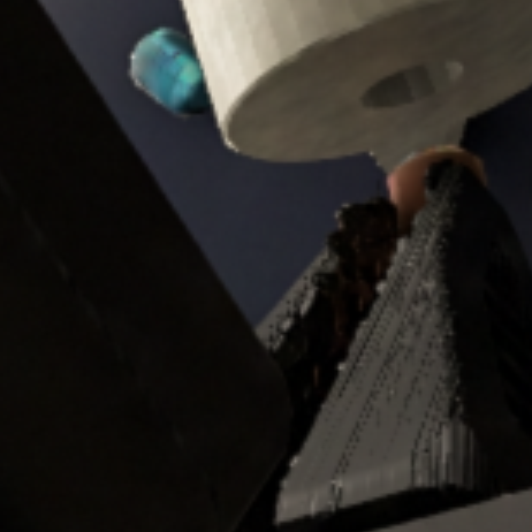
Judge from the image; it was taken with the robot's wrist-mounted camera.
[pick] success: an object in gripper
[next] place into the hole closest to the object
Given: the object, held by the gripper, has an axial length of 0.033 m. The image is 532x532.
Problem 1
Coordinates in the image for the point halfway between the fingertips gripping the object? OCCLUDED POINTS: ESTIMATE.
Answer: (434, 203)
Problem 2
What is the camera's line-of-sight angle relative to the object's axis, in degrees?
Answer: 67.3 degrees
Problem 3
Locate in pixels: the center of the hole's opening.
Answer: (411, 85)
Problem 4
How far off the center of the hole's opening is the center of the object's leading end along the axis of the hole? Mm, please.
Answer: 10.1 mm
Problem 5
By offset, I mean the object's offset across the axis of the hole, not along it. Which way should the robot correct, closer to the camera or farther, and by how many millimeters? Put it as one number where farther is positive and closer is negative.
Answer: -10.9 mm
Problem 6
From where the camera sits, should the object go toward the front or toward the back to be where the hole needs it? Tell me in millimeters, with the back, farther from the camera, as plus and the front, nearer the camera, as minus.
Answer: -10.9 mm
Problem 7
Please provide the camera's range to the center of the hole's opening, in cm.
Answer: 16.6 cm
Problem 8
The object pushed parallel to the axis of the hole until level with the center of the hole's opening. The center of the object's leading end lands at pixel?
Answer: (413, 106)
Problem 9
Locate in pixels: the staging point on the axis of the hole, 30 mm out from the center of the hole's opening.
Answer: (473, 259)
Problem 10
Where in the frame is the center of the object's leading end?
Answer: (432, 160)
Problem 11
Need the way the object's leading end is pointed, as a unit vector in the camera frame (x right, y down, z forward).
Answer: [-0.20, -0.90, 0.39]
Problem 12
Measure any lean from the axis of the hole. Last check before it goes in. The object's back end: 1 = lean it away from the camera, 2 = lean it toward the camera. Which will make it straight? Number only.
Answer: 1
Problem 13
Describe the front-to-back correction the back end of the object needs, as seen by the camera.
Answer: Leaning away from the camera
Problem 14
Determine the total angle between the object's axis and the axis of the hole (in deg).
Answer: 10.9 degrees
